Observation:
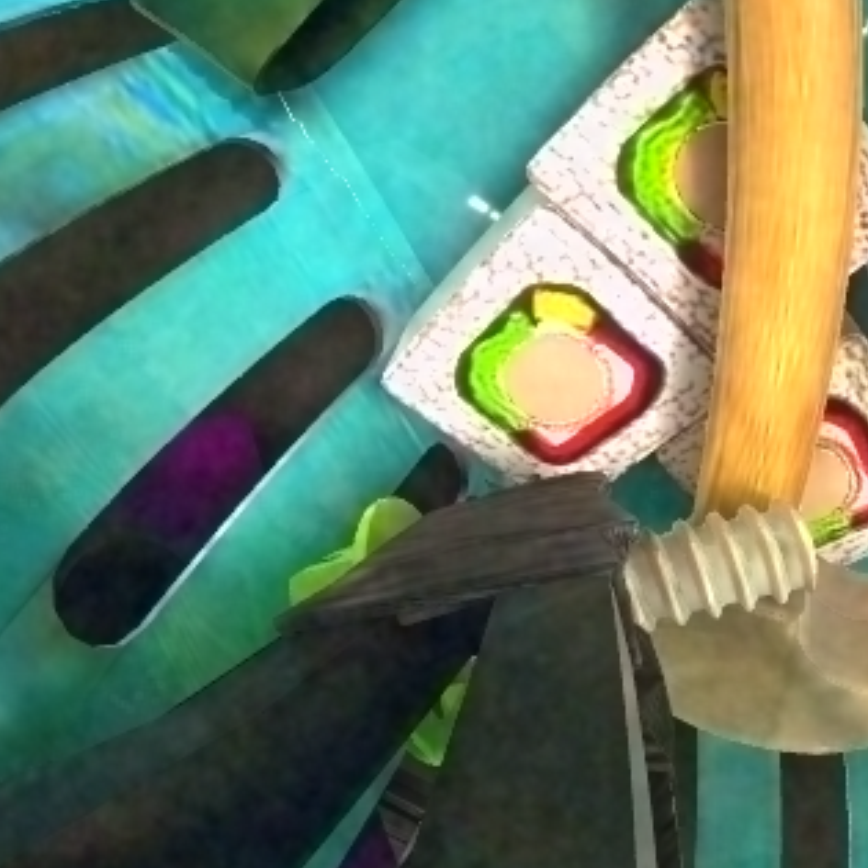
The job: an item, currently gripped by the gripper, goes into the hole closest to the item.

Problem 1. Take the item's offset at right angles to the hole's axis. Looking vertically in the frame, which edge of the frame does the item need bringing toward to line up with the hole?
The top edge
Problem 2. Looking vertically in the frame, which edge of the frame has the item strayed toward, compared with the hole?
The bottom edge
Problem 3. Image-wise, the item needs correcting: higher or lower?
Higher
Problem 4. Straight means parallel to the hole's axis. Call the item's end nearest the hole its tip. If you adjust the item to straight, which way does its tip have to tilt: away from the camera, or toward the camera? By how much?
Away from the camera, 9 degrees
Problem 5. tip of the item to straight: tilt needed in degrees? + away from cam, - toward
+9°
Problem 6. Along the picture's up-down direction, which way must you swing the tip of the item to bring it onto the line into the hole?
Upward
